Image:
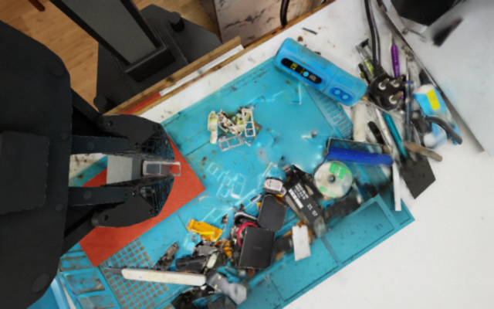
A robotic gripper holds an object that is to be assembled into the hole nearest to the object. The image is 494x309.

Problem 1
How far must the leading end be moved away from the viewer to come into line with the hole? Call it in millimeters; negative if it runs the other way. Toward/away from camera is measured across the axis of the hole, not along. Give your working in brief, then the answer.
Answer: Leading end at (143,167), hole at (142,168)
Gap along the axis ≈ 2.1 mm
Pushed straight in, it lands at (141,167)
Its miss has a component of 1.3 px toward the viewer
Scale that way ≈ 0.55 px/mm
Offset = 1.3 / 0.55 = 2.4 mm
=> 2.4
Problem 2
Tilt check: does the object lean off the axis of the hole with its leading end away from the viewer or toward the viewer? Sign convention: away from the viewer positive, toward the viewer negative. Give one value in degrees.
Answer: -4
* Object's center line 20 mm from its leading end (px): (163,168)
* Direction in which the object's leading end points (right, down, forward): [-1.00, -0.04, -0.07]
